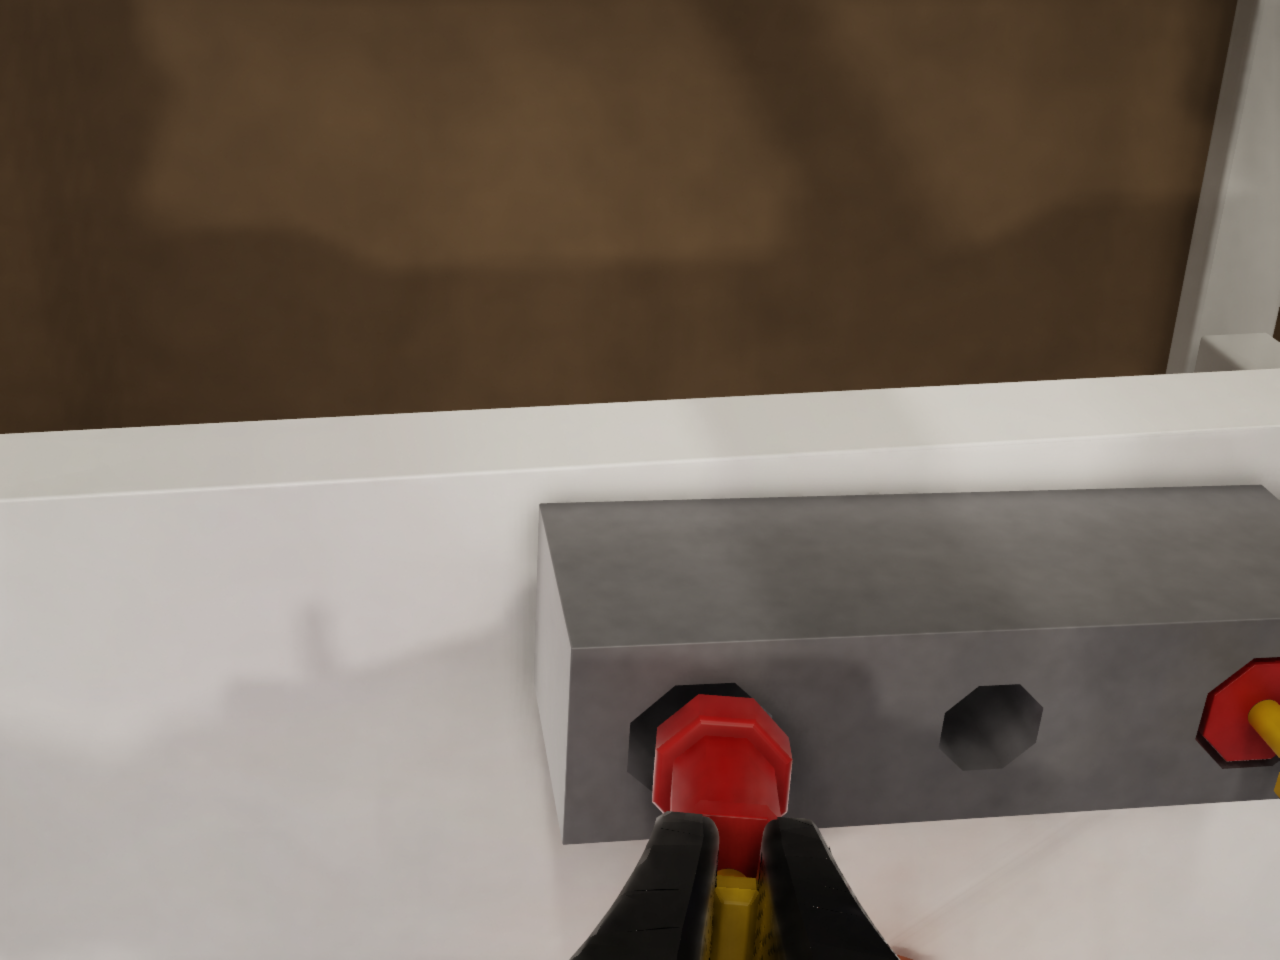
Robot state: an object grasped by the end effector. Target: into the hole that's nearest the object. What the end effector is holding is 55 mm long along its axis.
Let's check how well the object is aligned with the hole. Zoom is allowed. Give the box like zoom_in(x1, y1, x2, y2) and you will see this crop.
zoom_in(580, 430, 1110, 960)
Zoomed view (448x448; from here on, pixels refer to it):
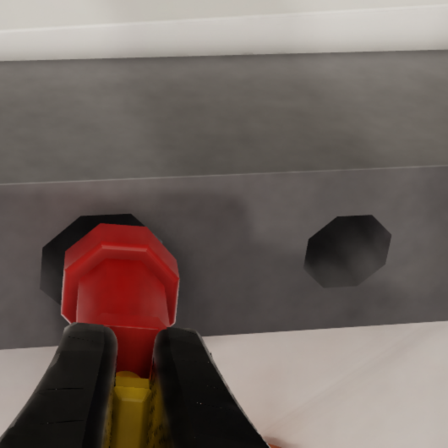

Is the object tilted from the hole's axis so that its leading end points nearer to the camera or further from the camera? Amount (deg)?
further, 17 degrees

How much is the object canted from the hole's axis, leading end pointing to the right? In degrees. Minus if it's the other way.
6

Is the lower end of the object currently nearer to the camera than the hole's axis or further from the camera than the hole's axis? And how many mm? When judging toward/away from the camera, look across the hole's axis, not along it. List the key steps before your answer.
Leading end at (118, 274), hole at (101, 265)
Gap along the axis ≈ 6.0 mm
Pushed straight in, it lands at (111, 253)
Its miss has a component of 7.5 px nearer to the camera
Scale that way ≈ 4.48 px/mm
Offset = 7.5 / 4.48 = 1.7 mm
=> nearer, 1.7 mm

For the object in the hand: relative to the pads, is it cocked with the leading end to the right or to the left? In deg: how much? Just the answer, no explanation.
left, 1 degree
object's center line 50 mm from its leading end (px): (127, 424)
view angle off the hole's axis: 39 degrees
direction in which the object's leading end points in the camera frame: [0.03, -0.22, 0.97]
